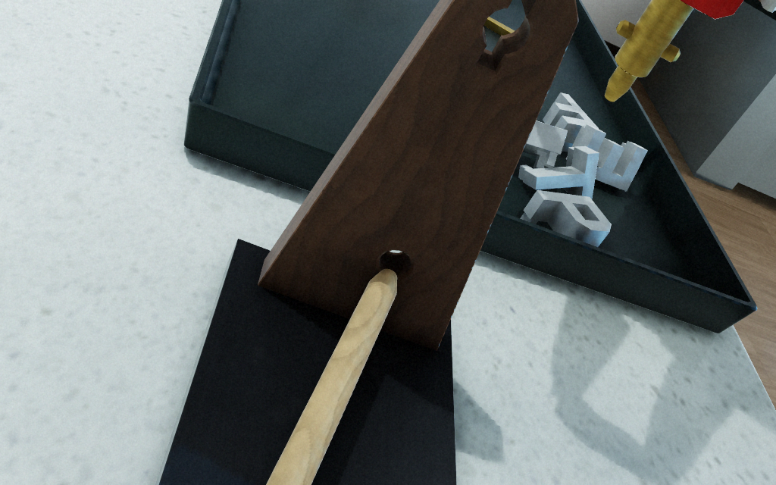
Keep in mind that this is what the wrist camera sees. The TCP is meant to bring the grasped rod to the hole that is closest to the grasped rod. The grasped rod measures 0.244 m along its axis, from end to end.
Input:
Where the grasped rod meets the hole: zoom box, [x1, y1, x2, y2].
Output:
[320, 210, 460, 350]
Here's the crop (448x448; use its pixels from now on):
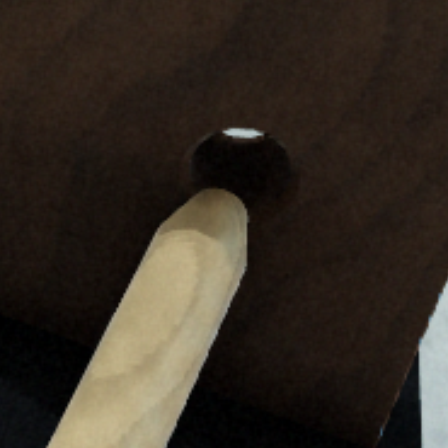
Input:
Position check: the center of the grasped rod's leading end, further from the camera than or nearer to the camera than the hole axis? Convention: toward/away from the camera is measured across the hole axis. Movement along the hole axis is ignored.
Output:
further
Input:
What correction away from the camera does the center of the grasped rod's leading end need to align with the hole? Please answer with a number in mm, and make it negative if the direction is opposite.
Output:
-3
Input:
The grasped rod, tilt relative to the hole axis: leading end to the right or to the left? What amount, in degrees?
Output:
13 degrees right
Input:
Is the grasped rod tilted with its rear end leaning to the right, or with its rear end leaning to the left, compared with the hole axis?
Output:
left
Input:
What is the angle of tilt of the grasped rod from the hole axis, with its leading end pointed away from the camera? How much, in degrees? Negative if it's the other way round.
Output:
3
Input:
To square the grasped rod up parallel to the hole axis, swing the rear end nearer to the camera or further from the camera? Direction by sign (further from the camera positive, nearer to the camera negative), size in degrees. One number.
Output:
3
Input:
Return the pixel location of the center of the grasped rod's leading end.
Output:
(218, 212)
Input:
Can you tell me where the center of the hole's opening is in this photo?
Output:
(240, 175)
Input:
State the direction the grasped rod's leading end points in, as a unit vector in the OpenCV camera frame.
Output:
[0.27, -0.52, 0.81]
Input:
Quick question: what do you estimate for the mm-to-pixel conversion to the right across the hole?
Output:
11.8
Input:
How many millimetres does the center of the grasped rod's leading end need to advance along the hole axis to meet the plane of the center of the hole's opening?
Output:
2 mm
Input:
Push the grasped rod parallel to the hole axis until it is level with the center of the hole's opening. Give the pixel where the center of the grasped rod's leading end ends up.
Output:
(219, 198)
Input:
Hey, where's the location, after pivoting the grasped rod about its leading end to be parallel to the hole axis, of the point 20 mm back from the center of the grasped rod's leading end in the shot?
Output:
(208, 373)
